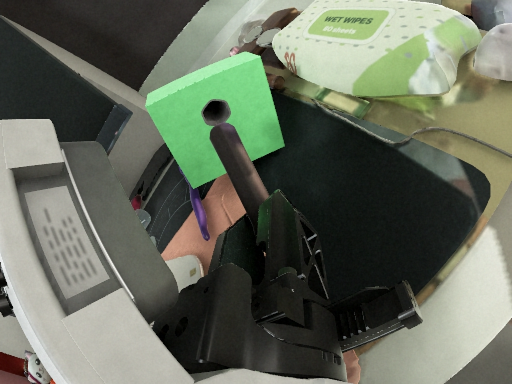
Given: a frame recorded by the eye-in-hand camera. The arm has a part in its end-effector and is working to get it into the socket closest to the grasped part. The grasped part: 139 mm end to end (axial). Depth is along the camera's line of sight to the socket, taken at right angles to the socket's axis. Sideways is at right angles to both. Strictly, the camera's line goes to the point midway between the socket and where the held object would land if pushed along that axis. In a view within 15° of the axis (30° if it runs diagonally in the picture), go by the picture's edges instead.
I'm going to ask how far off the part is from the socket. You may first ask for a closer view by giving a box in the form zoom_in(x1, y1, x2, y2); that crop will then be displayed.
zoom_in(100, 90, 280, 270)
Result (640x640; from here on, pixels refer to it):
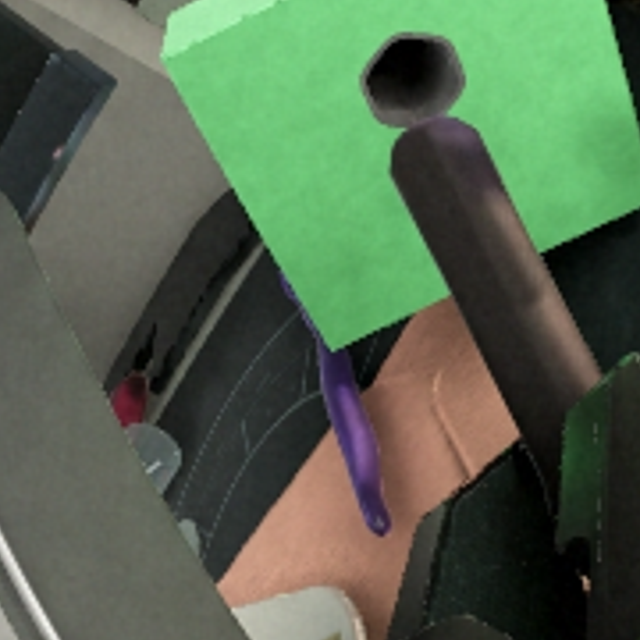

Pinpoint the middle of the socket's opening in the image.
(413, 81)

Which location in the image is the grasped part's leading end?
(427, 141)

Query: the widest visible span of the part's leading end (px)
84 px

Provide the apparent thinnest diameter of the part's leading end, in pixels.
53 px

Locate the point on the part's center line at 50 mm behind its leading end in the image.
(535, 354)

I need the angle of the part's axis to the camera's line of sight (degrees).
50°

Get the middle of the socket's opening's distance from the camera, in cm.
19.6 cm

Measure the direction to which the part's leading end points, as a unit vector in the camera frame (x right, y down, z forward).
[-0.42, -0.82, 0.40]

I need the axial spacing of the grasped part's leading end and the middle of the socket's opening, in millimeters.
30.5 mm

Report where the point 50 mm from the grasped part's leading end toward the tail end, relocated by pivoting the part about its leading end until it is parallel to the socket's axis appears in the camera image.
(505, 275)

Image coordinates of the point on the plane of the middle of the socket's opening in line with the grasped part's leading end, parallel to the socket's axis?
(397, 89)

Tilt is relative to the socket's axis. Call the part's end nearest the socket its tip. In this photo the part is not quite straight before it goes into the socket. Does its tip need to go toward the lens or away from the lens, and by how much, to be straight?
Away from the lens, 23°

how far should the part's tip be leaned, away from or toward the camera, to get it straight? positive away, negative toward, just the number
+23°

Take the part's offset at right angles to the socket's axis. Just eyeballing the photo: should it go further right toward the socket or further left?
It should go further right.

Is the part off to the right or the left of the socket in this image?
The left

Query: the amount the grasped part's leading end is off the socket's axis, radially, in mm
3.9 mm
